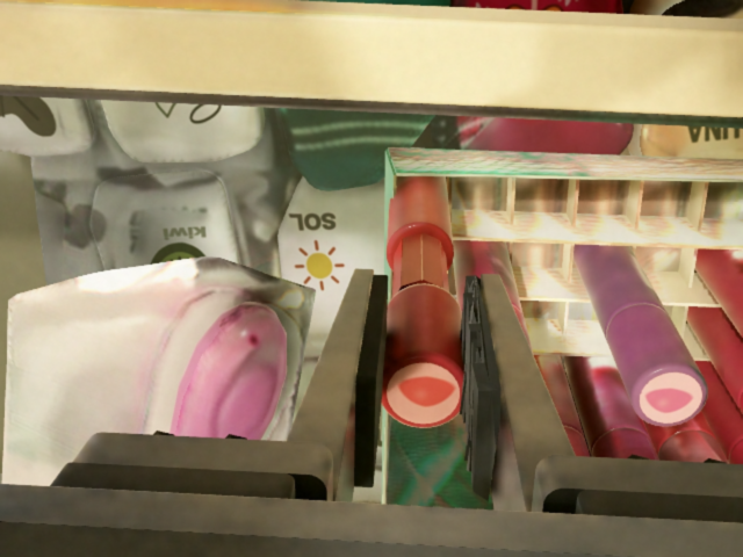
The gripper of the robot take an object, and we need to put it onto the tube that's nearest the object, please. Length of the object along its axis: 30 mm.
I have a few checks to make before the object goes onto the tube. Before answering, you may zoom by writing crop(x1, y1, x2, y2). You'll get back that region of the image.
crop(290, 230, 500, 440)
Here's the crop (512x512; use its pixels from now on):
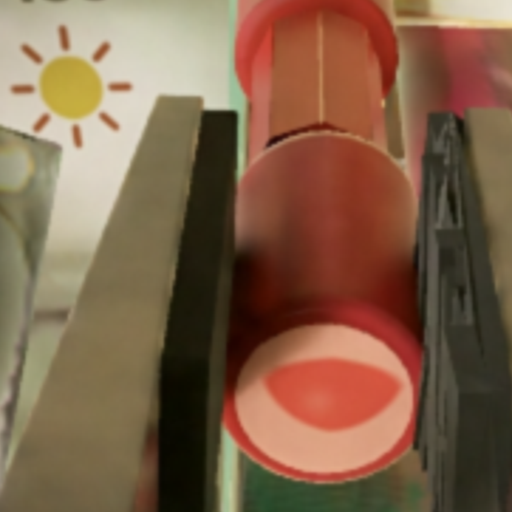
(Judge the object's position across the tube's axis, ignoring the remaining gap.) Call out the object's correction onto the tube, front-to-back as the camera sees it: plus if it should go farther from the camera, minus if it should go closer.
-2.2 mm
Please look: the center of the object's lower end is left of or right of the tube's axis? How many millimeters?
Right, 0.5 mm
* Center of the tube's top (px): [319, 184]
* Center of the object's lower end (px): [324, 213]
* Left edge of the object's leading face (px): [231, 214]
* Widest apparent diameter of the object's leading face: 187 px
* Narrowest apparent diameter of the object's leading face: 163 px
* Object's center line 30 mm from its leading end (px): [323, 398]
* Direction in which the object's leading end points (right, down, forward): [0.06, -0.44, 0.90]
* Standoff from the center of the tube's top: 1.2 mm
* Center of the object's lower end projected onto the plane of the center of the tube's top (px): [324, 206]
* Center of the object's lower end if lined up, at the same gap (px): [319, 191]
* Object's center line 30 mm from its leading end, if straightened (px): [329, 402]
